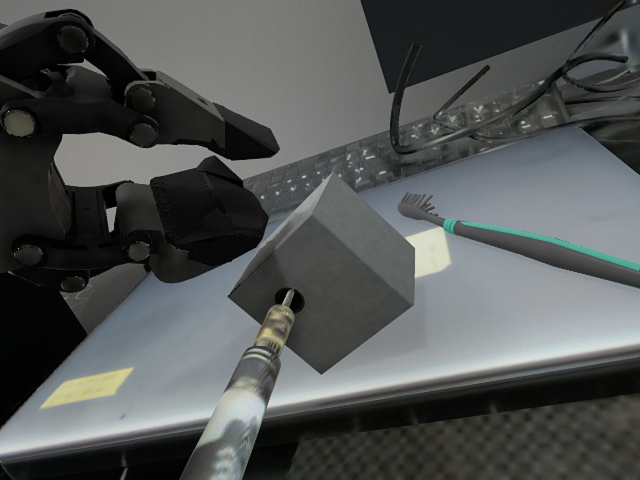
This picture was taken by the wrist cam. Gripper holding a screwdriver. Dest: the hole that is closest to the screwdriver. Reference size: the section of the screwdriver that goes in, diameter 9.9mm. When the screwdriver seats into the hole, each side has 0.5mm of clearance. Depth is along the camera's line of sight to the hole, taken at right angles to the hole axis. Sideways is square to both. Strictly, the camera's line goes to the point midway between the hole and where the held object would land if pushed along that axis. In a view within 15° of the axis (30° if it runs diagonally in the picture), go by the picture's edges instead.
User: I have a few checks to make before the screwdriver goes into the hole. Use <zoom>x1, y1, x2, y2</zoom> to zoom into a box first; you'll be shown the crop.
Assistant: <zoom>230, 230, 360, 360</zoom>
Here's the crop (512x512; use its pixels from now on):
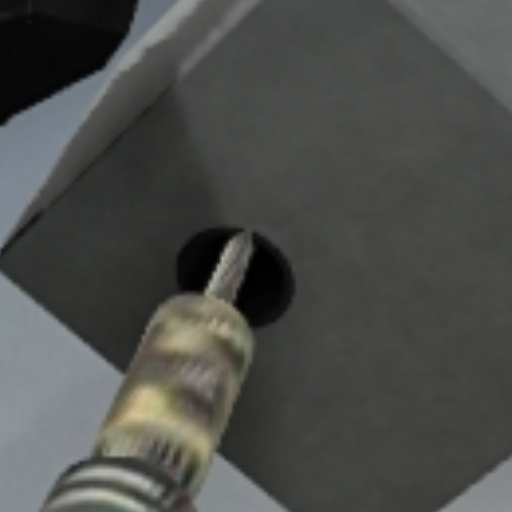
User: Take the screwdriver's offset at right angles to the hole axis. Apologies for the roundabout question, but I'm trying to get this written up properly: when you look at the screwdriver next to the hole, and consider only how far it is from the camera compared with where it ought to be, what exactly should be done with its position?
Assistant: Move it farther from the camera
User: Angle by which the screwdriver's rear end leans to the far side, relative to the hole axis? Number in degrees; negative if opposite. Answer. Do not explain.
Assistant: 1
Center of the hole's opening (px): [234, 278]
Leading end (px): [248, 228]
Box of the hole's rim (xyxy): [184, 234, 285, 322]
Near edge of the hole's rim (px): [252, 239]
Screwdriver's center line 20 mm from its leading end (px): [198, 344]
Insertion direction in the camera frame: [0.18, -0.43, 0.88]
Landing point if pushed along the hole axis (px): [257, 209]
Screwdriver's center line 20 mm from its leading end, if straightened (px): [199, 340]
